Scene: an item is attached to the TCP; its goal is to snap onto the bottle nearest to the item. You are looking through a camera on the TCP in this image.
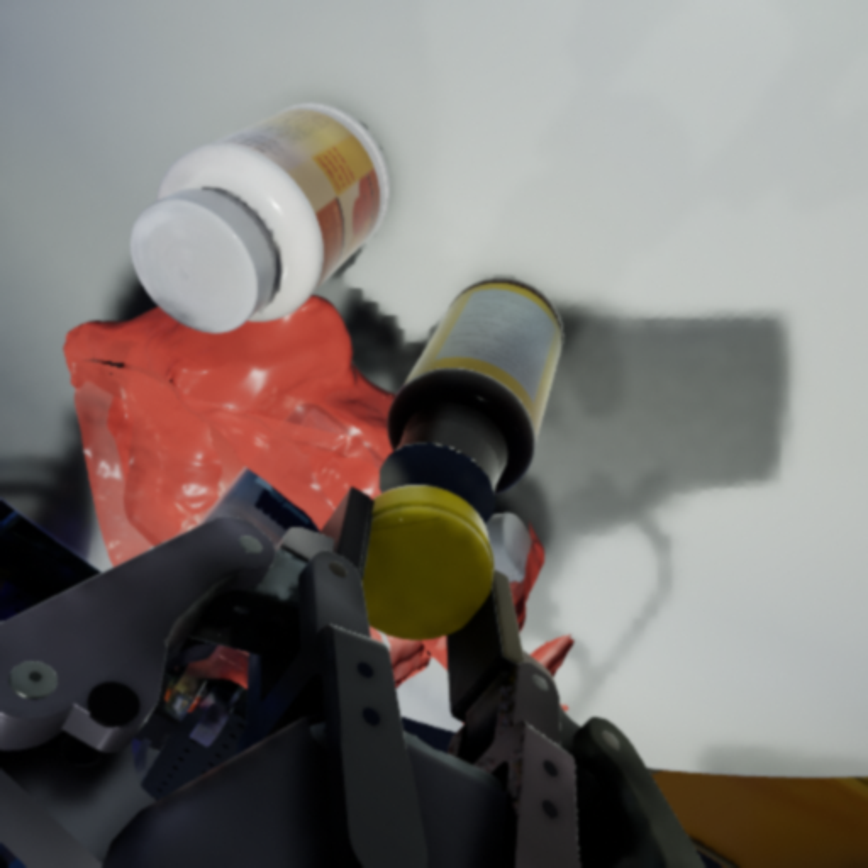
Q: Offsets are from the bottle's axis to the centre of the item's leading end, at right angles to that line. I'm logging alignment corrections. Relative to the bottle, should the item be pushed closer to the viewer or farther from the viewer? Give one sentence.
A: It should be pushed closer to the viewer.

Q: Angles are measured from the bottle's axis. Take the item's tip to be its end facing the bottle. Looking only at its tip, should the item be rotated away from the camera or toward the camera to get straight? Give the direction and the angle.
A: Toward the camera, 19°

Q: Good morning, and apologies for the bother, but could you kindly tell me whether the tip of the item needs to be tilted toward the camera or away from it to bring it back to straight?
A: Toward

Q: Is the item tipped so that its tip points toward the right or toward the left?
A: Its tip points toward the left.

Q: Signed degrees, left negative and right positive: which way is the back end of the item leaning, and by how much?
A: +11°

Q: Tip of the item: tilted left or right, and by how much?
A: Left by 11°

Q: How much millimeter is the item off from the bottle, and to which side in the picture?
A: 1.6 mm to the right

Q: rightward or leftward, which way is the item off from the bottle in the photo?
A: rightward

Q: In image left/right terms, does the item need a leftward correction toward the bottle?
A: Yes
